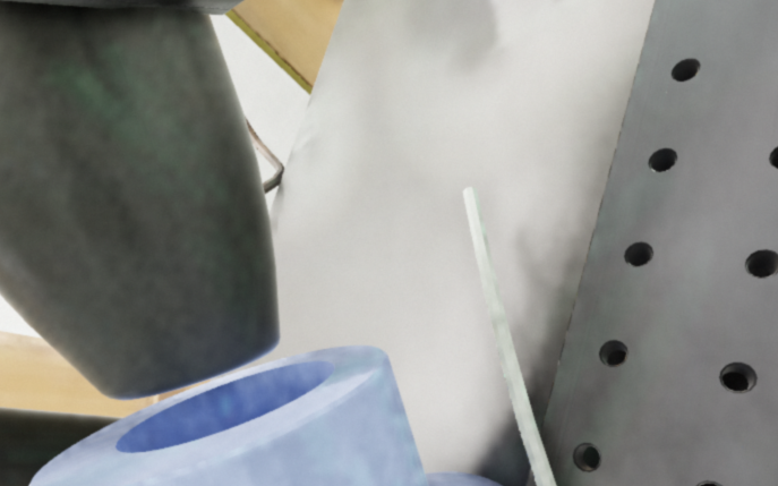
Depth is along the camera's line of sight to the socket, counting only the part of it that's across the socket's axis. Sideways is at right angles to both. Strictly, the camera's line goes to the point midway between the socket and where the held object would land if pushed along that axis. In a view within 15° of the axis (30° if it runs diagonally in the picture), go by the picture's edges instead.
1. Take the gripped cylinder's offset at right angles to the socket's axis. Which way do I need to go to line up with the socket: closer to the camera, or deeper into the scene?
Closer to the camera.
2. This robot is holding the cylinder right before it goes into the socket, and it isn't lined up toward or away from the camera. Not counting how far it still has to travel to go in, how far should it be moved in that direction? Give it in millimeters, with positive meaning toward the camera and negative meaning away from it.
+3.1 mm
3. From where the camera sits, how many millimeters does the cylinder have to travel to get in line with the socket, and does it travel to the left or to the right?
2.7 mm, to the right
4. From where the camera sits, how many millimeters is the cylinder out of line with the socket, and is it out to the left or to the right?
2.7 mm, to the left
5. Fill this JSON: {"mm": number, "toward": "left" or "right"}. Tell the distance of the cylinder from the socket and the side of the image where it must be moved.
{"mm": 2.7, "toward": "right"}
